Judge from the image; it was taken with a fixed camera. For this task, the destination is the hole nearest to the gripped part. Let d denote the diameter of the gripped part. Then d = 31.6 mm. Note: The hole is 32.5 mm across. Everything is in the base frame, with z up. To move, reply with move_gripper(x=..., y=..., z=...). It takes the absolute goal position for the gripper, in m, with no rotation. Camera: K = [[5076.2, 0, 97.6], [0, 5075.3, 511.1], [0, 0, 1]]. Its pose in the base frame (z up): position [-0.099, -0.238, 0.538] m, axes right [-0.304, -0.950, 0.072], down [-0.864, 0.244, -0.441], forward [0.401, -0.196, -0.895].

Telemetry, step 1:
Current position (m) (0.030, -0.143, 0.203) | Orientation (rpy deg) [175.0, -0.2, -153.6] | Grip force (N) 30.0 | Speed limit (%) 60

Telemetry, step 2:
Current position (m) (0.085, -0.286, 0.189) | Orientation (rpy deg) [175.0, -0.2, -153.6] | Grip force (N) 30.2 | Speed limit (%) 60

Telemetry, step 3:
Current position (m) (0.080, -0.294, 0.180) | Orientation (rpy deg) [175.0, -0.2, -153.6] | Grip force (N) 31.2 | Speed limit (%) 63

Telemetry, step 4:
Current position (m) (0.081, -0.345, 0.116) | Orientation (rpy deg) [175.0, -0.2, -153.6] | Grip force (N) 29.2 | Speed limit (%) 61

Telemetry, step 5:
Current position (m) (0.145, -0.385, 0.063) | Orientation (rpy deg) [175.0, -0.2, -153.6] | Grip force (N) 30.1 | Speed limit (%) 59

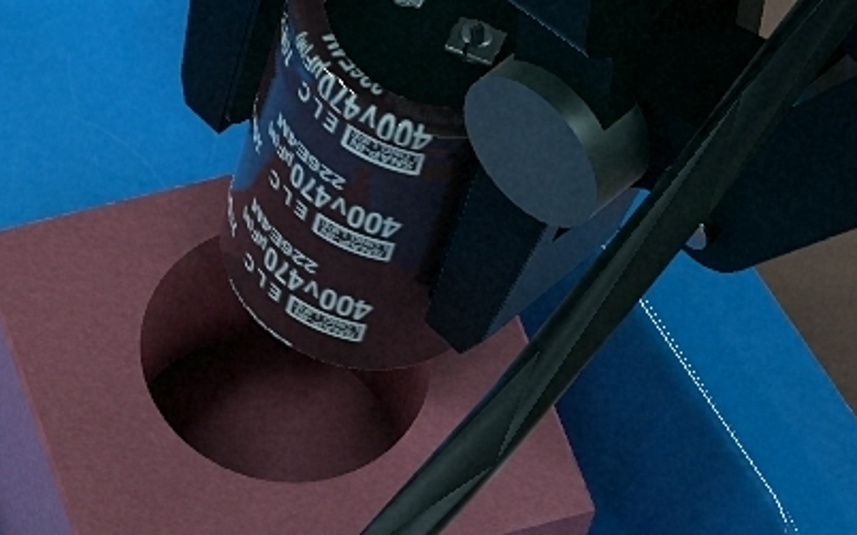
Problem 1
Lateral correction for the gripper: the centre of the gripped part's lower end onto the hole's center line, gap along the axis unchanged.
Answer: move_gripper(x=0.137, y=-0.374, z=0.063)

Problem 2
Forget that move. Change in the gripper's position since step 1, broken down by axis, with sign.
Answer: (0.115, -0.242, -0.140)
